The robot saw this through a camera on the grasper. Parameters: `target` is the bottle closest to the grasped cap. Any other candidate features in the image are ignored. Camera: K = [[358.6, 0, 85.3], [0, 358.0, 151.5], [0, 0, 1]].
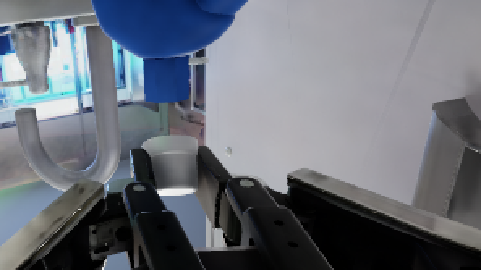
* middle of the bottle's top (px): x=166, y=97
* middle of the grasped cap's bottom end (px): x=168, y=143
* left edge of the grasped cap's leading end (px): x=141, y=145
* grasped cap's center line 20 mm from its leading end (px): x=172, y=185
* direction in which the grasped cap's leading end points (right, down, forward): [-0.02, -0.96, 0.27]
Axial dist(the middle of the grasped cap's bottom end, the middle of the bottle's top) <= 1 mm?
no
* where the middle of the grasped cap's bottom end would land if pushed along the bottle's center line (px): x=167, y=97
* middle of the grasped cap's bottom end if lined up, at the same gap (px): x=168, y=143
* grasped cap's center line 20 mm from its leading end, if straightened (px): x=170, y=182
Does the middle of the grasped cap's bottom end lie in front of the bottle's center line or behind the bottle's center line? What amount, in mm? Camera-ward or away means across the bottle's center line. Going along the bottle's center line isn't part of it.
Hard to tell from this view: probably between 7.0 mm in front and 7.0 mm behind. I'd look again from closer, or from another side.
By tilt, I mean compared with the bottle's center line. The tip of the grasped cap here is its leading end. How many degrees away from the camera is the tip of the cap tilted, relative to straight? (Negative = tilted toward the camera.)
36°
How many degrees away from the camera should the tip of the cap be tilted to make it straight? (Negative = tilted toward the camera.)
-36°
